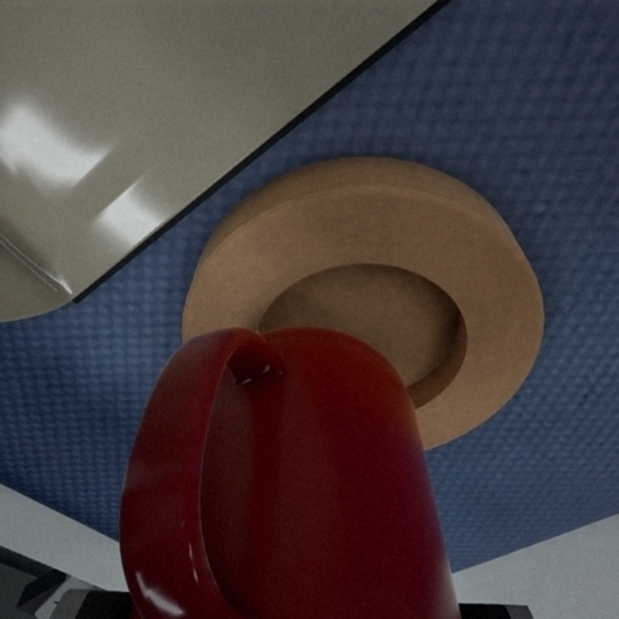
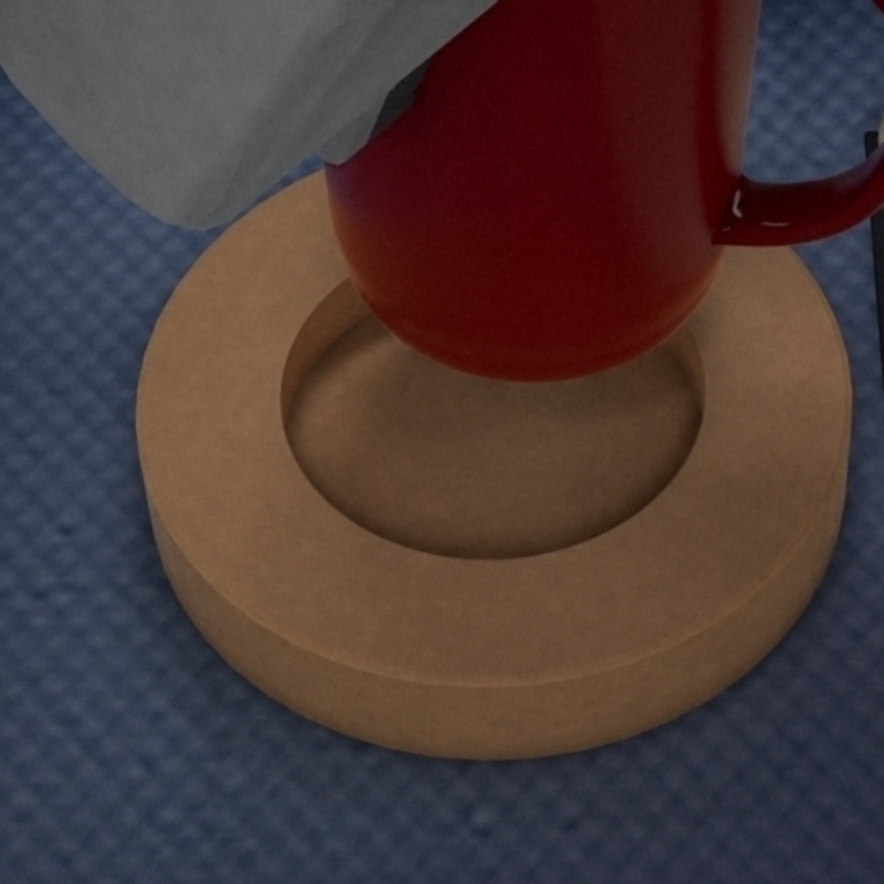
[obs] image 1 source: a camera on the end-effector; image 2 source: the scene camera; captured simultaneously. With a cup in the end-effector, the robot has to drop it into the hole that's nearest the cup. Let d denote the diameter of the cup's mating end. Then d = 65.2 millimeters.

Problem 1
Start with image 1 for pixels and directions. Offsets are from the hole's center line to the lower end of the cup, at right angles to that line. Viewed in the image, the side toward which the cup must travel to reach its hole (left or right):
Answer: Right
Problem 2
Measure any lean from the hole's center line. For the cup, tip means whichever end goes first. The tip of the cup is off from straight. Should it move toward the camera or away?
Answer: toward
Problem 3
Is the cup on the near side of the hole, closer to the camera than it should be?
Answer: No
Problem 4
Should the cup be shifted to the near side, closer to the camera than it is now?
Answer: Yes
